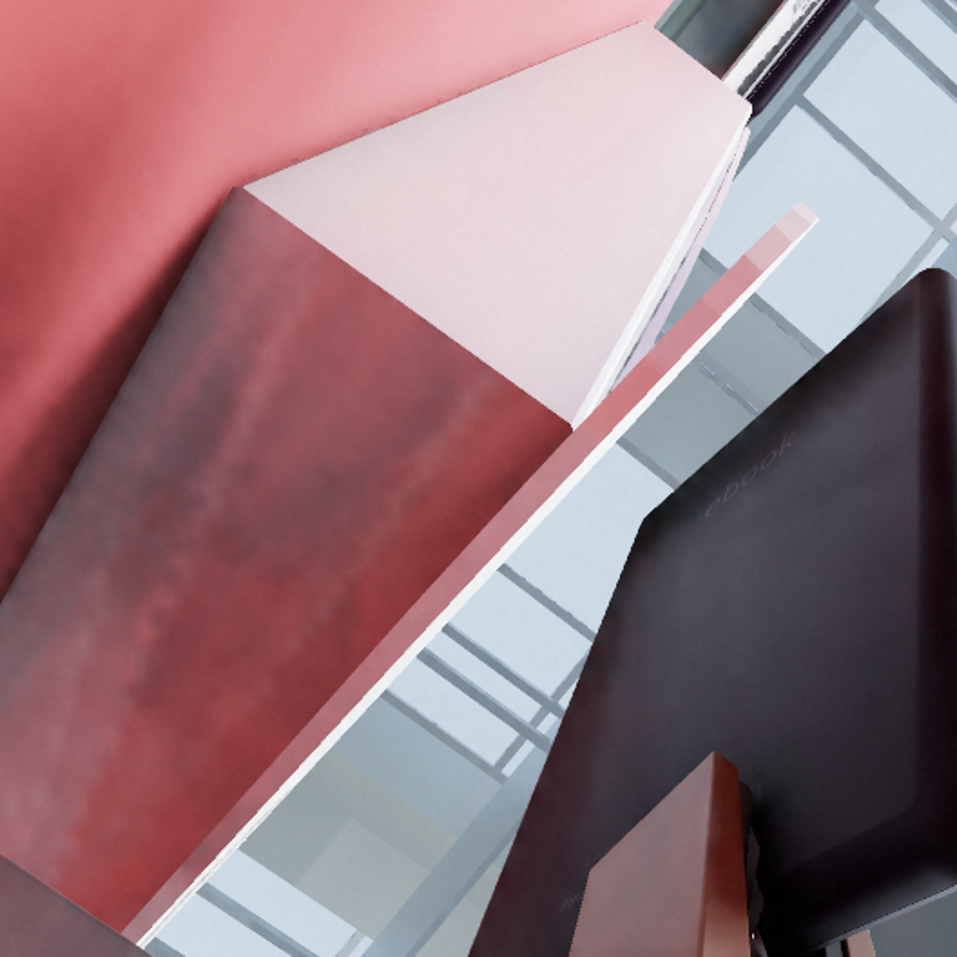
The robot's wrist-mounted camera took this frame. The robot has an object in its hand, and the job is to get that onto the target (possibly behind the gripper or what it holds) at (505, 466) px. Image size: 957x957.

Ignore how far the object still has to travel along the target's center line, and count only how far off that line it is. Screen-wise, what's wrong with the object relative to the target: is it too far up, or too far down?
It's too far up on the screen.
